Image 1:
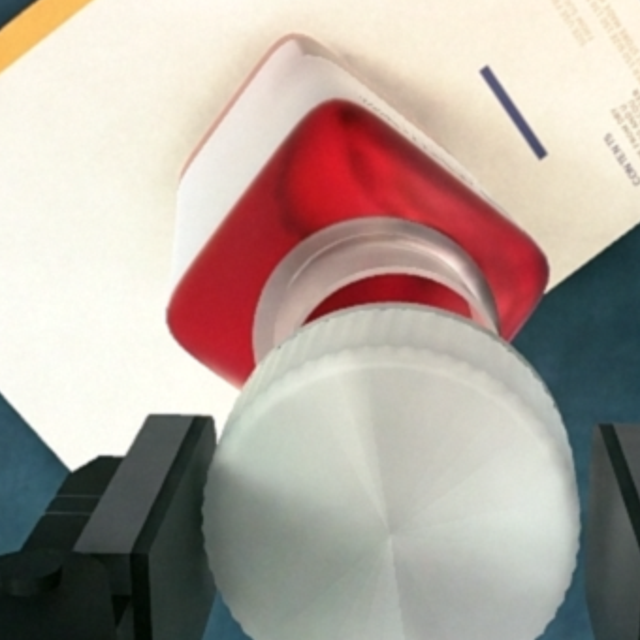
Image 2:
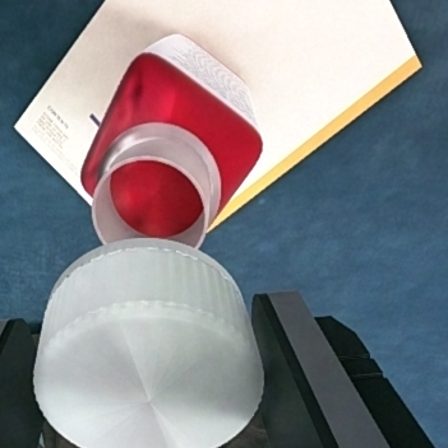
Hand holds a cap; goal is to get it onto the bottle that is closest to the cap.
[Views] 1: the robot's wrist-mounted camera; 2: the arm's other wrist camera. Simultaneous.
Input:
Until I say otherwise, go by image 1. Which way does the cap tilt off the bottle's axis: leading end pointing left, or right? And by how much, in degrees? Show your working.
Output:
Leading end at (397, 471)
10 mm back along its center line: (394, 503)
If it were straight, that would be at (409, 506)
The difference has a component of 13.1 px left
At about 9.09 px/mm, that's 13.1 / 9.09 = 1.4 mm
Its rear end leans asin(1.4 / 10) = 8° that way, so its leading end points right
=> Right, 8°
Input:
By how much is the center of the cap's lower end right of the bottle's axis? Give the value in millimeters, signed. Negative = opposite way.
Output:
-4.0
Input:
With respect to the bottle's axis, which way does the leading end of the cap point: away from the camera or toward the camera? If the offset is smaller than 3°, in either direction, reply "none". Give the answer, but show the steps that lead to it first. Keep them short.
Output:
Leading end at (397, 471)
10 mm back along its center line: (394, 503)
If it were straight, that would be at (409, 506)
The difference has a component of 7.1 px toward the camera
At about 8.25 px/mm, that's 7.1 / 8.25 = 0.9 mm
Its rear end leans asin(0.9 / 10) = 5° that way, so its leading end points away from the camera
=> Away
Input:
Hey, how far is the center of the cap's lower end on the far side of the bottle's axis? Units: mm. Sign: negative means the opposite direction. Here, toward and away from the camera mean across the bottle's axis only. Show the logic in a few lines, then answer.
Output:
Image 1: leading end at (397, 471), bottle at (393, 378)
Image 2: leading end at (146, 328), bottle at (149, 218)
Let g be the gap along the axis, d the offset away from image 1's camera, and s the offset to the right in image 1
s ≈ -4.0 mm
In image 1 it looks 10.3 mm out along the axis: 0.34 g + 0.94 d + 0.03 s = 10.3
In image 2 it looks 20.7 mm out along the axis: 0.41 g - 0.63 d + 0.66 s = 20.7
Solving: g = 47.5 mm, d = -6.1 mm
=> -6.1
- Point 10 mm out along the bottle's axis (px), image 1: (403, 400)
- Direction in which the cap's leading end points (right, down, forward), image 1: [0.01, -0.28, 0.96]
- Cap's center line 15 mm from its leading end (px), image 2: (147, 380)
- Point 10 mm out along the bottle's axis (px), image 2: (143, 233)
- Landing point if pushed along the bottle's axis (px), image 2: (170, 231)
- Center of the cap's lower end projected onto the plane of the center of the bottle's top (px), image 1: (354, 351)
